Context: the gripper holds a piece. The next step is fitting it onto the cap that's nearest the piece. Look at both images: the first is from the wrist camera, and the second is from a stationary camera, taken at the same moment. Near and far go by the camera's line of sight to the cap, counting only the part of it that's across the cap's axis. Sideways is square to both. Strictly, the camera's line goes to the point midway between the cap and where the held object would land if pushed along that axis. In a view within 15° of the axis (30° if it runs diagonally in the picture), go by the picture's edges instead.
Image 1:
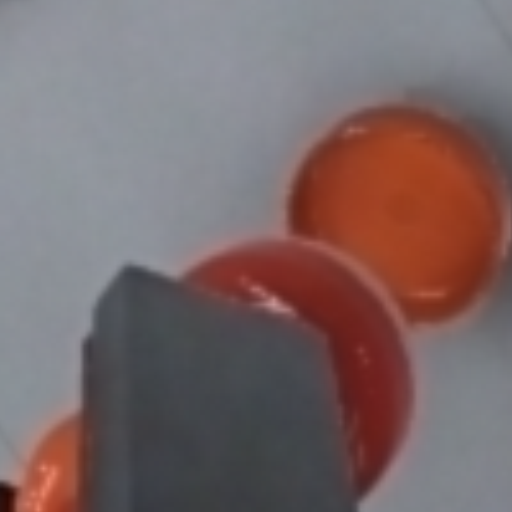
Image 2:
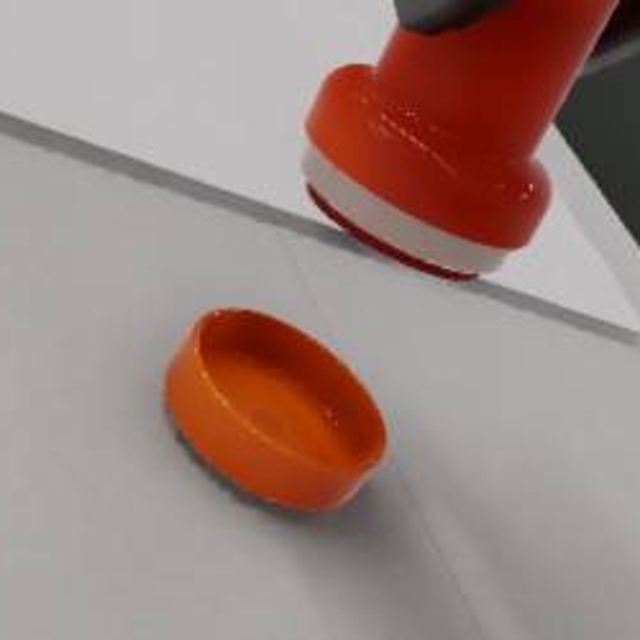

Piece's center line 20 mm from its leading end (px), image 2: [486, 50]
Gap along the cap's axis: 22.6 mm
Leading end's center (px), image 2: [394, 227]
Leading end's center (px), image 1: [312, 345]
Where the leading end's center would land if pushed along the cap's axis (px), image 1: [374, 236]
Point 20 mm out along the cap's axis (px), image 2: [395, 253]
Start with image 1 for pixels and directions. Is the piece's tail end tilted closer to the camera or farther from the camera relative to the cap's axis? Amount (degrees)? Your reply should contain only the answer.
Closer, 2 degrees
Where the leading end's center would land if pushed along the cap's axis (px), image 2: [278, 381]
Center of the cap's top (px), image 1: [390, 231]
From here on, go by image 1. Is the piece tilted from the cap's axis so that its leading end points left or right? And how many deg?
Right, 10 degrees
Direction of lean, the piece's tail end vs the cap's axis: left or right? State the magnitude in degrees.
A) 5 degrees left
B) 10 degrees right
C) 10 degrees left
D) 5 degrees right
C
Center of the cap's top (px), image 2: [293, 386]
